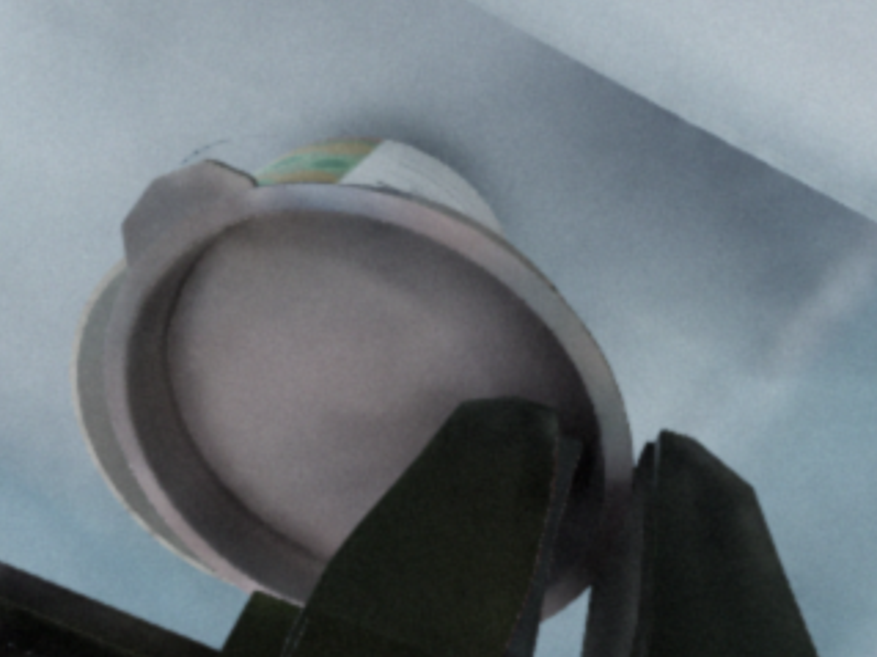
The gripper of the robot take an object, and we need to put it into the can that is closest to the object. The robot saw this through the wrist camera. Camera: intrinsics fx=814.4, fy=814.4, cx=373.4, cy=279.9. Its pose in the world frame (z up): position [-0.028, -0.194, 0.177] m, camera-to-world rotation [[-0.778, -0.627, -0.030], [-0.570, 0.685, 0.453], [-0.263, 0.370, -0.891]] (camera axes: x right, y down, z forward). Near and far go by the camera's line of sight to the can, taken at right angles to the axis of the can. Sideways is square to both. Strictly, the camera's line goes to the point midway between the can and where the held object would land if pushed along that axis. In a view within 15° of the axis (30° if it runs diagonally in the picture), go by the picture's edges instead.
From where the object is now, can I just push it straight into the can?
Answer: No. Tilt the object's rear end 4° toward the viewer, pivoting on its leading end. Move the object 10.7 mm to the left and 17.3 mm away from the viewer. Then slide it straight in.
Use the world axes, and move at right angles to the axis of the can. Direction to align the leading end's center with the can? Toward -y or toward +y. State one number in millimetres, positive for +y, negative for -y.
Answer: +18.5
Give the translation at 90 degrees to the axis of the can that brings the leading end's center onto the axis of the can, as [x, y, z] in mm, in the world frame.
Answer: [8.4, 18.5, 0.0]
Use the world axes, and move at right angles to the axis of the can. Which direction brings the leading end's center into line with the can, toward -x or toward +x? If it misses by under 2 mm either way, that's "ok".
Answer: +x
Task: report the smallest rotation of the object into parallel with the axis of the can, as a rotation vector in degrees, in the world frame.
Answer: [4, 1, 0]
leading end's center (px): [372, 398]
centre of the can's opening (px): [261, 429]
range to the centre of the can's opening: 12.2 cm
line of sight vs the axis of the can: 40°
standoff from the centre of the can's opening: 3.6 mm
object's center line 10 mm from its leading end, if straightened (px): [350, 440]
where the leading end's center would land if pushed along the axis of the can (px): [379, 385]
